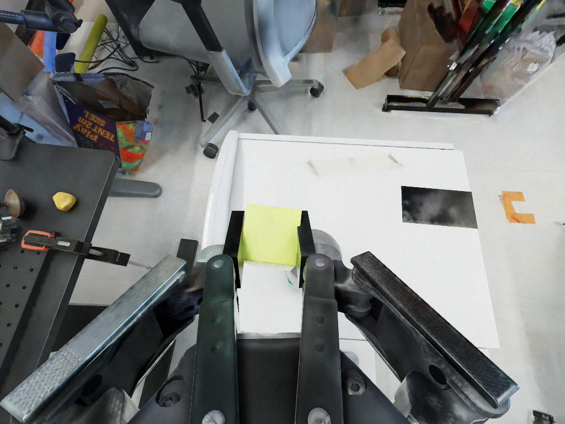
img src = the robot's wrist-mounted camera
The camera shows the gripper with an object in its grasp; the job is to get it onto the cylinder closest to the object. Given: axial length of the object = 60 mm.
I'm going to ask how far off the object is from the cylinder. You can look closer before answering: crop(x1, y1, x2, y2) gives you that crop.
crop(170, 120, 410, 360)
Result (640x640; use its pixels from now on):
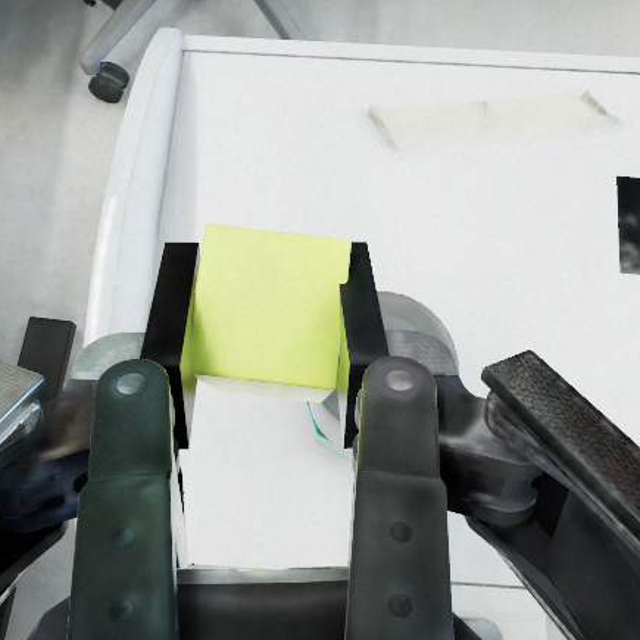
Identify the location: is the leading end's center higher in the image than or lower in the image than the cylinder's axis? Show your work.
Leading end at [275, 342], cylinder at [383, 365]
Gap along the axis ≈ 15.5 mm
Pushed straight on, it lands at [277, 353]
Its miss has a component of 12.2 px toward the top of the picture
Scale that way ≈ 3.42 px/mm
Offset = 12.2 / 3.42 = 3.6 mm
Answer: higher
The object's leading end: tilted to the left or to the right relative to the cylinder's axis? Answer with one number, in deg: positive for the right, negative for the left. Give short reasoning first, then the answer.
Leading end at [275, 342]
50 mm back along its center line: [270, 312]
If it were straight, that would be at [266, 289]
The difference has a component of 4.4 px to the right
At about 4.86 px/mm, that's 4.4 / 4.86 = 0.9 mm
Its rear end leans asin(0.9 / 50) = 1° that way, so its leading end points to the left
Answer: -1
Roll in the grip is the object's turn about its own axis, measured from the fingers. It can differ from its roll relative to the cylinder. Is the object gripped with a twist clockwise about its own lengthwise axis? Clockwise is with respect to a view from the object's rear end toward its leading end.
yes
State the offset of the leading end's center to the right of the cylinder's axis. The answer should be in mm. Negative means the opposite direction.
-30.7
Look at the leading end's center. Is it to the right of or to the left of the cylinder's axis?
left
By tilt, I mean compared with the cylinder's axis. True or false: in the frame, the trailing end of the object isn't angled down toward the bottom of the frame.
False
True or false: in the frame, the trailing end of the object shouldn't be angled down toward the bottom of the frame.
True
